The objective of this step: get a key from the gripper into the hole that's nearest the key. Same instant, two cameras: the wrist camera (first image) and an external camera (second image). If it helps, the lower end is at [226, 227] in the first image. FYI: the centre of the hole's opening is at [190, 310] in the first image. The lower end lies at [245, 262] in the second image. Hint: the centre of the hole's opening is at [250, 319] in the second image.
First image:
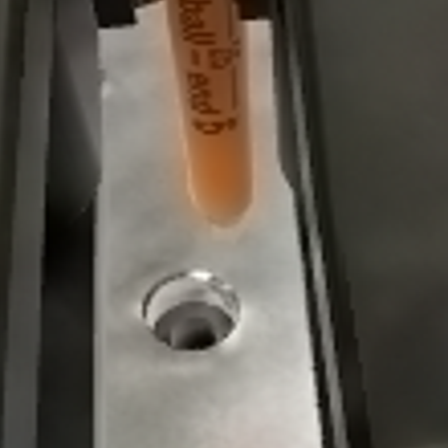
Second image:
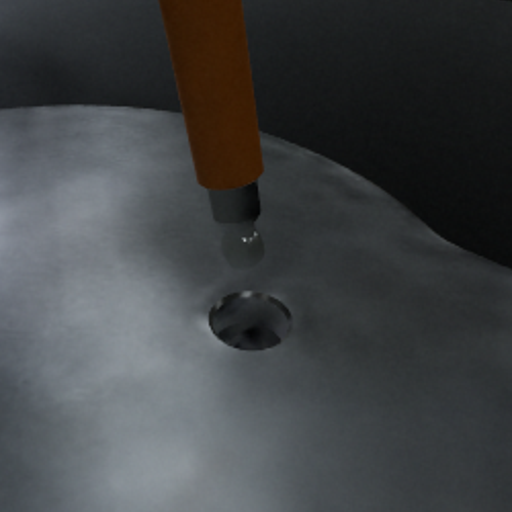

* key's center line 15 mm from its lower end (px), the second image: [225, 144]
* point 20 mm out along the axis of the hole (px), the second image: [260, 209]
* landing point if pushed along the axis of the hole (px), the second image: [239, 345]
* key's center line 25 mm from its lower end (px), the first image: [217, 140]
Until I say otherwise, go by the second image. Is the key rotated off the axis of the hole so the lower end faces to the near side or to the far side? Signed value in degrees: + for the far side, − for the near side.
-8
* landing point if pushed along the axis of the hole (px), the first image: [231, 297]
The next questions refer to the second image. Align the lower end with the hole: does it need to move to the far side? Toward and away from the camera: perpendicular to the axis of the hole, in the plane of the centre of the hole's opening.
yes
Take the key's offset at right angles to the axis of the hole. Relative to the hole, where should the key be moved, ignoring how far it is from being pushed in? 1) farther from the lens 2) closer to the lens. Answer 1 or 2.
1
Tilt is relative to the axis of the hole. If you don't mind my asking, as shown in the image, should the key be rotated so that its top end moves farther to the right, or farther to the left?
Its top end should move 12° farther to the right.
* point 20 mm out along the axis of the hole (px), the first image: [180, 220]
